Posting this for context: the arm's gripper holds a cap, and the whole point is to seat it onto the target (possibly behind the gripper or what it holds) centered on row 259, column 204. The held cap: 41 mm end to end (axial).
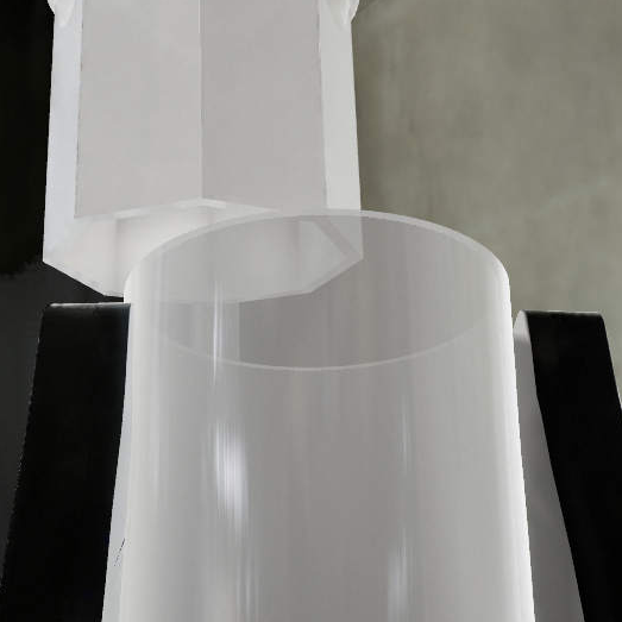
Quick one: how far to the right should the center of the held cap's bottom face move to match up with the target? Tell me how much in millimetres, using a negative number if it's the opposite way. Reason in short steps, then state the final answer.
Leading end at (317, 302), target at (204, 259)
Gap along the axis ≈ 4.7 mm
Pushed straight on, it lands at (315, 256)
Its miss has a component of 111.4 px to the right
Scale that way ≈ 10.51 px/mm
Offset = 111.4 / 10.51 = 10.6 mm
Answer: -10.6
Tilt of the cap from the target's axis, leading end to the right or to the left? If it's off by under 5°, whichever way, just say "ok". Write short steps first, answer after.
Leading end at (317, 302)
20 mm back along its center line: (322, 514)
If it were straight, that would be at (326, 519)
The difference has a component of 4.9 px to the left
At about 11.47 px/mm, that's 4.9 / 11.47 = 0.4 mm
Its back end leans asin(0.4 / 20) = 1° that way, so its leading end points to the right
Answer: ok
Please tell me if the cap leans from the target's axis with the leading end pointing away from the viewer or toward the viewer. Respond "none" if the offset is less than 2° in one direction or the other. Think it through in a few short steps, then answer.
If it were straight, the cap would be seen about 73° from end-on
It's seen about 65° from end-on
Its back end leans 73 - 65 = 8° toward the viewer, so its leading end points away from the viewer
Answer: away
